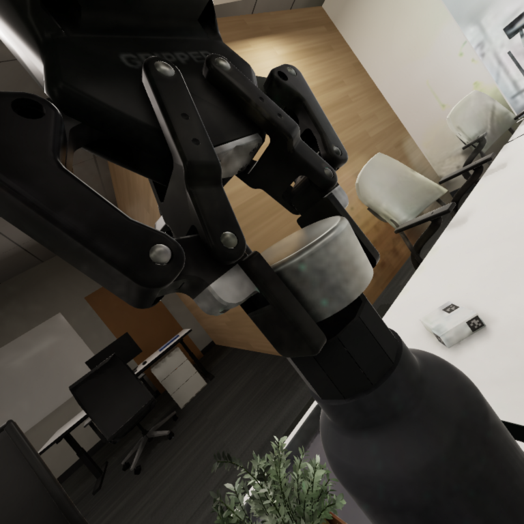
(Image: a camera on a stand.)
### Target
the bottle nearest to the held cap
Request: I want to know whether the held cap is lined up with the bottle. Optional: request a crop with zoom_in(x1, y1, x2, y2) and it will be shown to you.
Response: zoom_in(260, 210, 470, 420)
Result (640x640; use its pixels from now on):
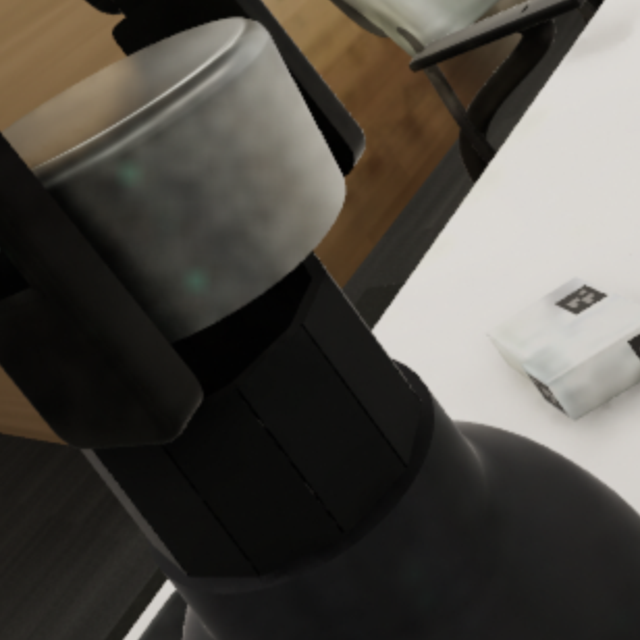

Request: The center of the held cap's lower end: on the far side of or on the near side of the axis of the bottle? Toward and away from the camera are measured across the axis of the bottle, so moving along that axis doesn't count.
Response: Near side

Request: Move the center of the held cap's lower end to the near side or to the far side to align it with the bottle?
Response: Far side

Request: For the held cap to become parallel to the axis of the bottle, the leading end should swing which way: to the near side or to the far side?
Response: Near side

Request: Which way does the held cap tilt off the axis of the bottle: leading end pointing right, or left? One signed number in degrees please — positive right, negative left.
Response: -6

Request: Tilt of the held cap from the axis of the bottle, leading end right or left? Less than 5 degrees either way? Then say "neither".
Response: Left
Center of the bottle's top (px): (185, 336)
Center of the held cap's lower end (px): (167, 252)
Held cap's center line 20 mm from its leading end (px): (98, 130)
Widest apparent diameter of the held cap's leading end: 369 px
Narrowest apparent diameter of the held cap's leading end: 140 px
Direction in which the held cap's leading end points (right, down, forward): [0.51, 0.85, 0.16]
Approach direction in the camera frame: [0.60, 0.80, 0.05]
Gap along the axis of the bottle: 12 mm
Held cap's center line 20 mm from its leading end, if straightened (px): (83, 137)
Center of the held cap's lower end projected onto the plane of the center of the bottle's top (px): (219, 321)
